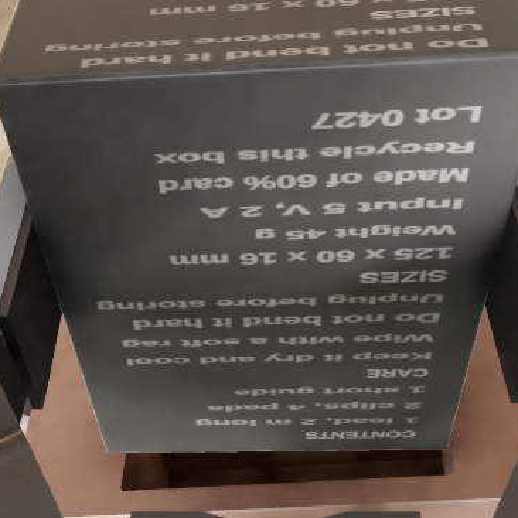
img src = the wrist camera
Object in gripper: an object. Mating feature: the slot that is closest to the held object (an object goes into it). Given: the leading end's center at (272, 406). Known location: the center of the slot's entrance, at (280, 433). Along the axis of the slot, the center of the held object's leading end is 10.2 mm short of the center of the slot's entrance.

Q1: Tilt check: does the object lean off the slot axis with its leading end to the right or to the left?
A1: Left
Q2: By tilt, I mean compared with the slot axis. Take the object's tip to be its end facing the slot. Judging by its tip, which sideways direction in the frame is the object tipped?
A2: Left
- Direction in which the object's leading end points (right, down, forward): [0.08, 0.68, 0.73]
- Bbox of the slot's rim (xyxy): [120, 377, 455, 491]
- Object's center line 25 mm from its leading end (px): (270, 333)
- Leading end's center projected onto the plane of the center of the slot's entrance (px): (280, 432)
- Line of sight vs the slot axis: 33°
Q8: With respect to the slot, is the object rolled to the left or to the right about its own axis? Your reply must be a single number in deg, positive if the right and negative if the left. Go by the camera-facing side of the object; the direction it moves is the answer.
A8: +2
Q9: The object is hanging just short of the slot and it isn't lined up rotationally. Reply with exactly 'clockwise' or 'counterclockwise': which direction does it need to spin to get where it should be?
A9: clockwise
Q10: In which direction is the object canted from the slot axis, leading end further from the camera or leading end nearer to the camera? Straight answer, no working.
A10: Further
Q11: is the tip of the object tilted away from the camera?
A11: yes
